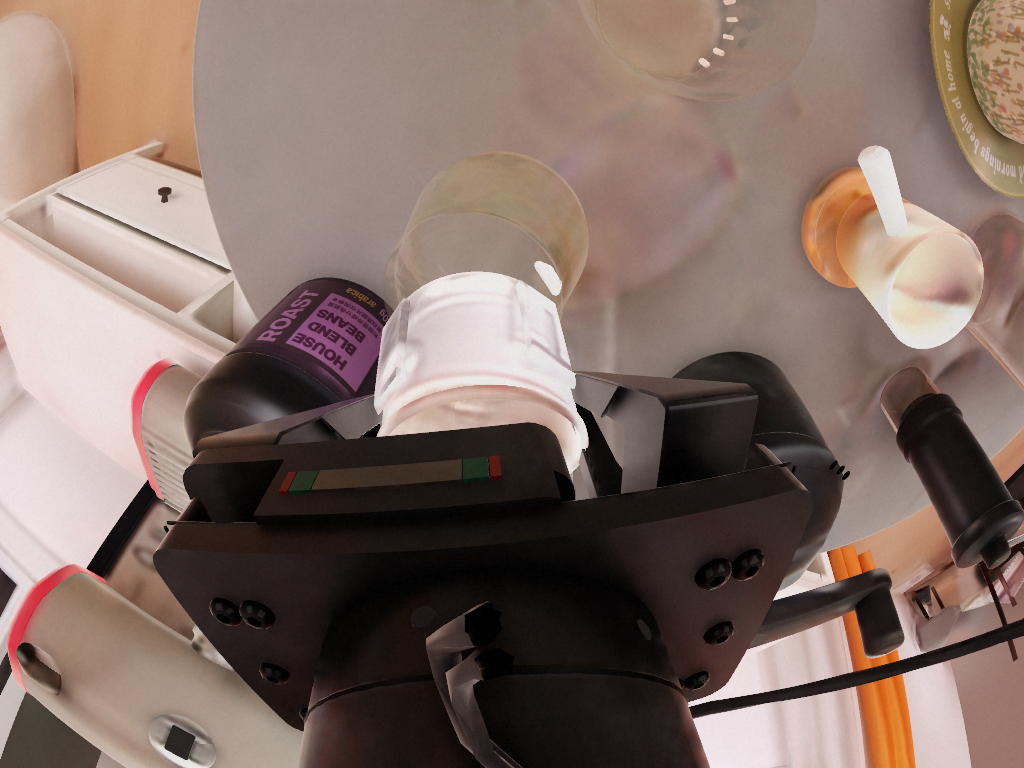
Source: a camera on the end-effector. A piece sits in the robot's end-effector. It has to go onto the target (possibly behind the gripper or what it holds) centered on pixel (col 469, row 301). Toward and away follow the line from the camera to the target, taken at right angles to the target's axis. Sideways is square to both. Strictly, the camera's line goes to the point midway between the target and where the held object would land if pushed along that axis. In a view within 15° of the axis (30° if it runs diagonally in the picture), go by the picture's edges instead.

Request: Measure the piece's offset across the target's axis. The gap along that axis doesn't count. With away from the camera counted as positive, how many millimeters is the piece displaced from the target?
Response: 7.9 mm
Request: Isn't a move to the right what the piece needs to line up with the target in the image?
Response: No
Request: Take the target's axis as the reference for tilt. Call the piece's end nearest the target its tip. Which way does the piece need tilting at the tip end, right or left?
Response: Right
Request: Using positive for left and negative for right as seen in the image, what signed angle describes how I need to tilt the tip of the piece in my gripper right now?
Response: -17°
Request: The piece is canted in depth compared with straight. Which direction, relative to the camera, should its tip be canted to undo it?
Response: Away from the camera
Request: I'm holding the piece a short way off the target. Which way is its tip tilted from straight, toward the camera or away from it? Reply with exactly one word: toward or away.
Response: toward
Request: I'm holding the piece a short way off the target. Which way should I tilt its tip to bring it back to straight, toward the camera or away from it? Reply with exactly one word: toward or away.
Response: away
